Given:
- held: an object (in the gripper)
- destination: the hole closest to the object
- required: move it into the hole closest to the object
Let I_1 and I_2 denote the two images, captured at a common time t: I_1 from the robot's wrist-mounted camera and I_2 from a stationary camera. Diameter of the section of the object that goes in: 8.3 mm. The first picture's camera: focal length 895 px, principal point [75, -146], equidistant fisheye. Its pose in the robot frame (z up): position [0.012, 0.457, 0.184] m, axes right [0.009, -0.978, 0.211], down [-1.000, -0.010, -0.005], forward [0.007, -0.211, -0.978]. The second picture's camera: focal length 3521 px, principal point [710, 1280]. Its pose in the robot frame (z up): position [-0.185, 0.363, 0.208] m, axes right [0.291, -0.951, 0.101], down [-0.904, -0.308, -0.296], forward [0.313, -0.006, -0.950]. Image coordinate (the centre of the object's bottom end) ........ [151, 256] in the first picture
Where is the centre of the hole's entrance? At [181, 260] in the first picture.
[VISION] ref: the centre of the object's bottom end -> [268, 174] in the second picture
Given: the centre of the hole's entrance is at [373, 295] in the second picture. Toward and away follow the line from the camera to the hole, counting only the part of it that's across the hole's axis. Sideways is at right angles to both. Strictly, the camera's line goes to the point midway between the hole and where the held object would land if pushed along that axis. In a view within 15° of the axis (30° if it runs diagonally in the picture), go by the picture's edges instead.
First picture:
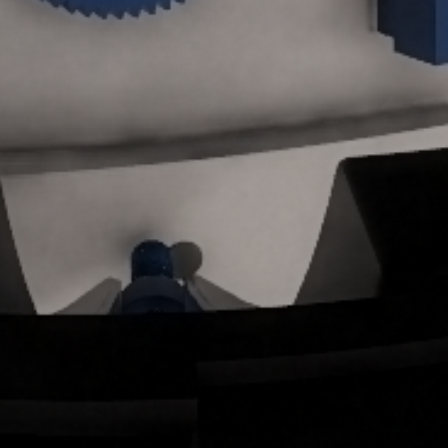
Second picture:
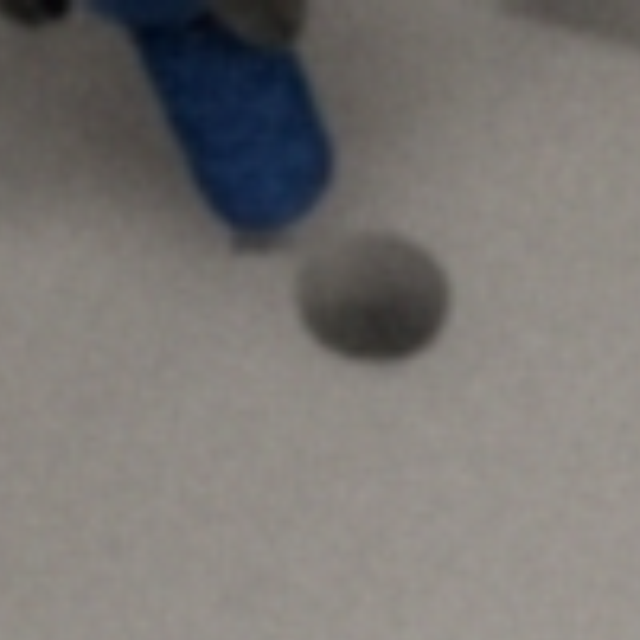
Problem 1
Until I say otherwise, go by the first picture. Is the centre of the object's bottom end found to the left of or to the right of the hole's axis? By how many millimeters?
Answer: 4.5 mm left
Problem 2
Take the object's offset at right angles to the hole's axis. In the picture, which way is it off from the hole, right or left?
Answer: left
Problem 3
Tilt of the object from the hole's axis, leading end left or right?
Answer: Right
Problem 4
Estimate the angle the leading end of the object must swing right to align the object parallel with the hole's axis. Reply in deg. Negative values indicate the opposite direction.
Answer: -13
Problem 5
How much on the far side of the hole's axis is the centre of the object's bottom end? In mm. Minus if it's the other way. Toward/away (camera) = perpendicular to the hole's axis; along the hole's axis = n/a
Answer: -7.2
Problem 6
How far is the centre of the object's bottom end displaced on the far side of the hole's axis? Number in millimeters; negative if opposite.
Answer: -7.2
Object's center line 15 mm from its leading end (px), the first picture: [153, 291]
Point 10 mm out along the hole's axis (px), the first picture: [198, 281]
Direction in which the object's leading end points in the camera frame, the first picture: [0.06, 0.00, 1.00]
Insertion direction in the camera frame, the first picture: [-0.21, 0.00, 0.98]
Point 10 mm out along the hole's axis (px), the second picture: [375, 198]
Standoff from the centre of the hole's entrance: 3.5 mm
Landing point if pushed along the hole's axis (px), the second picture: [269, 208]
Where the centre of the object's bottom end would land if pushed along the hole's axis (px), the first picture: [146, 250]
